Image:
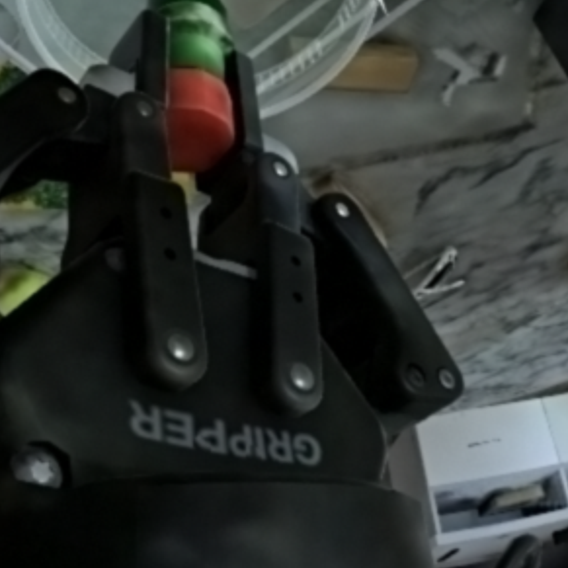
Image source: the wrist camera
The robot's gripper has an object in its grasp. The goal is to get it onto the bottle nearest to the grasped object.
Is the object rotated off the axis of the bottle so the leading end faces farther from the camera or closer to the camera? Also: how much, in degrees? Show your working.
If it were straight, the object would be seen about 42° from end-on
It's seen about 43° from end-on
Its tail end leans 43 - 42 = 1° farther from the camera, so its leading end points closer to the camera
Answer: 1° closer
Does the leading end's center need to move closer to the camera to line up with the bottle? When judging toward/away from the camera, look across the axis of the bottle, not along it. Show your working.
Leading end at (184, 101), bottle at (185, 95)
Gap along the axis ≈ 4.1 mm
Pushed straight on, it lands at (184, 91)
Its miss has a component of 4.6 px closer to the camera
Scale that way ≈ 2.86 px/mm
Offset = 4.6 / 2.86 = 1.6 mm
Answer: no
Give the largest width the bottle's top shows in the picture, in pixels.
77
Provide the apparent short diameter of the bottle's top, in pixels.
58
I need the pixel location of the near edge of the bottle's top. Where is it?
(185, 65)
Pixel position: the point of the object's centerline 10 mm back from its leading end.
(185, 129)
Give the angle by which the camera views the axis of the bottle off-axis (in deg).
42
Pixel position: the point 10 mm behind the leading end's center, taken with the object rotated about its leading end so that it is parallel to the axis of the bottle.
(184, 129)
